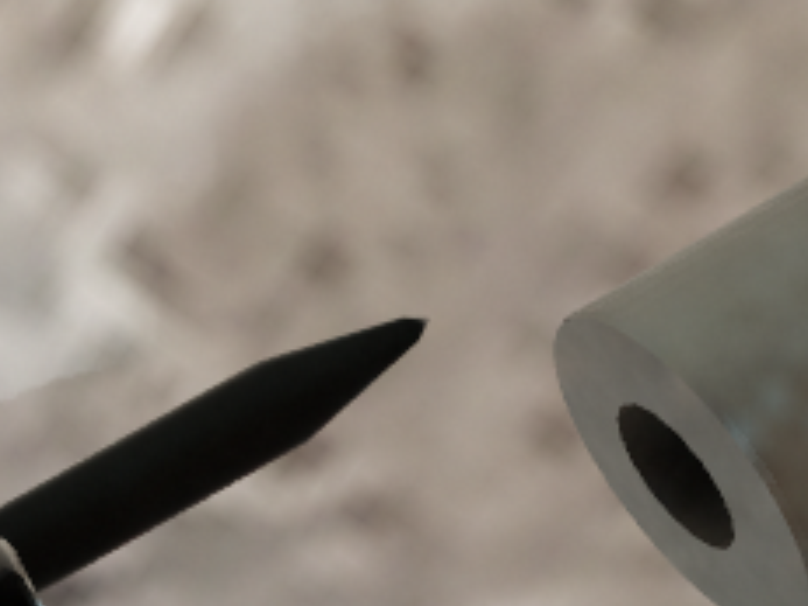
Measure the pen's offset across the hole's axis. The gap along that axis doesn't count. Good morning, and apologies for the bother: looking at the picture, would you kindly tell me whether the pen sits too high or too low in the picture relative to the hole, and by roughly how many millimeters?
Too high, by 19.3 mm
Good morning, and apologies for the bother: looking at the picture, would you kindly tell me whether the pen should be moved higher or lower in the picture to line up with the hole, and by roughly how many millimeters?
Lower, by 19.3 mm
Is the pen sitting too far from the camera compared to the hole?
Yes
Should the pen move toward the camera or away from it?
toward
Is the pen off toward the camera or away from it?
away
